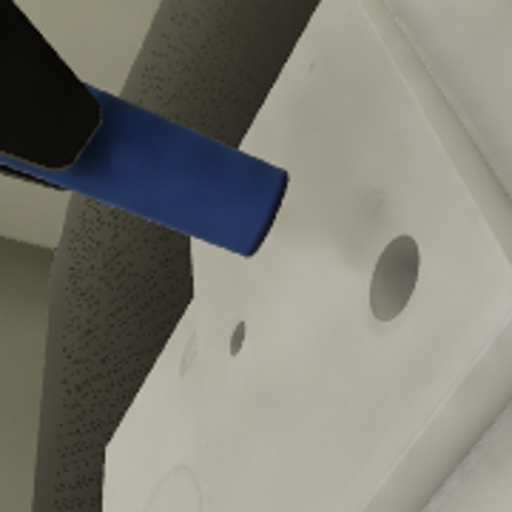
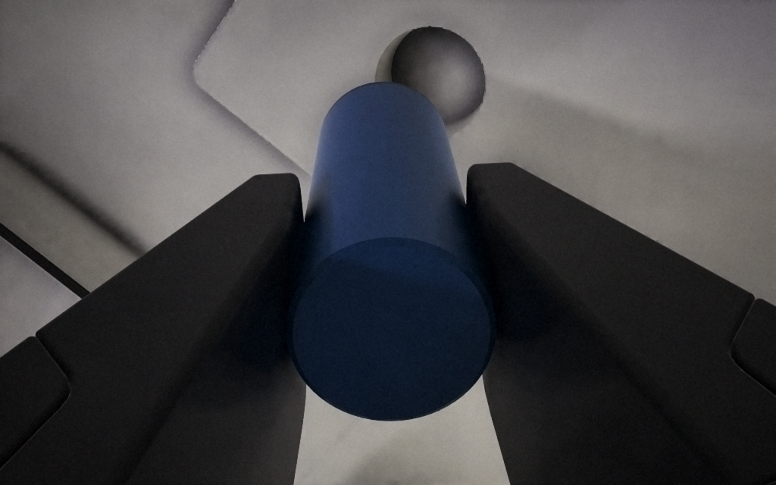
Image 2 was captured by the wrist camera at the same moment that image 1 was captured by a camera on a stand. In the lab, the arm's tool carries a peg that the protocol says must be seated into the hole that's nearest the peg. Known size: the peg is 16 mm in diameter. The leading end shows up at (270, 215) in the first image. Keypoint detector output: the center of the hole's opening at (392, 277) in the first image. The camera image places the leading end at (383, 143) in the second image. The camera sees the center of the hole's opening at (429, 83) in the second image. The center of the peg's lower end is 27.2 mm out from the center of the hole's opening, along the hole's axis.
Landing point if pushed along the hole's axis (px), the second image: (416, 108)
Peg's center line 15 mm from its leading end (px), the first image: (182, 179)
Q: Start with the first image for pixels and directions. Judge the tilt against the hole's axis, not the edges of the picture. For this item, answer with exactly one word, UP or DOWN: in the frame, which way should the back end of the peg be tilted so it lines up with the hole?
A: DOWN
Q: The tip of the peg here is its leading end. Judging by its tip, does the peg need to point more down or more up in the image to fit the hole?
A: up
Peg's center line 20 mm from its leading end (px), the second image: (385, 201)
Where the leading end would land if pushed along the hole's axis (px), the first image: (403, 258)
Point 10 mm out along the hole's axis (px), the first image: (347, 263)
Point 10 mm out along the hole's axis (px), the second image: (419, 93)
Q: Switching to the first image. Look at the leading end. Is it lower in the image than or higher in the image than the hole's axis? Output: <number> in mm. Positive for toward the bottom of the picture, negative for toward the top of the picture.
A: -4.1
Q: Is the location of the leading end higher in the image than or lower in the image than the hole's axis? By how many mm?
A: Higher, 4.1 mm
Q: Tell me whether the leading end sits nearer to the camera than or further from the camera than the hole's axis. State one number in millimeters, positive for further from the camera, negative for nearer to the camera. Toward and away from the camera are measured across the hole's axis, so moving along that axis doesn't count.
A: -1.5
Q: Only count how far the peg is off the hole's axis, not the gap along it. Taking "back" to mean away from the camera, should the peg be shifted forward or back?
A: back
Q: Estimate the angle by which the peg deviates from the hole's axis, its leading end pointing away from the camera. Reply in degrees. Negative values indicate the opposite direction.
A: -12
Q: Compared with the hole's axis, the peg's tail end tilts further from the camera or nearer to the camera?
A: Further
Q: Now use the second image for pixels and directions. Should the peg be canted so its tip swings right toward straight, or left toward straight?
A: Right
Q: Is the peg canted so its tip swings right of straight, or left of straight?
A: Left
